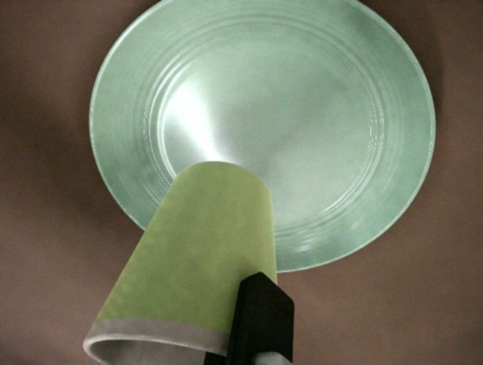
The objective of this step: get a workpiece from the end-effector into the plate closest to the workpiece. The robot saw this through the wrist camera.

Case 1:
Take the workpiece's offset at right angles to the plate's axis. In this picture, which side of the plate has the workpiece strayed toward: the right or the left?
It has strayed toward the left.
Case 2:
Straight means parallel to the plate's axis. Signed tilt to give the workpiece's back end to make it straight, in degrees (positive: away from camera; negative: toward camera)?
-10°
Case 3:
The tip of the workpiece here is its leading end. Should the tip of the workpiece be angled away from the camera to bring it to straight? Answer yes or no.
yes
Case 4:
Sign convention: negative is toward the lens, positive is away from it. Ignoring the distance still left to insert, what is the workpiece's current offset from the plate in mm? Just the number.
7
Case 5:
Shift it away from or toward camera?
Toward
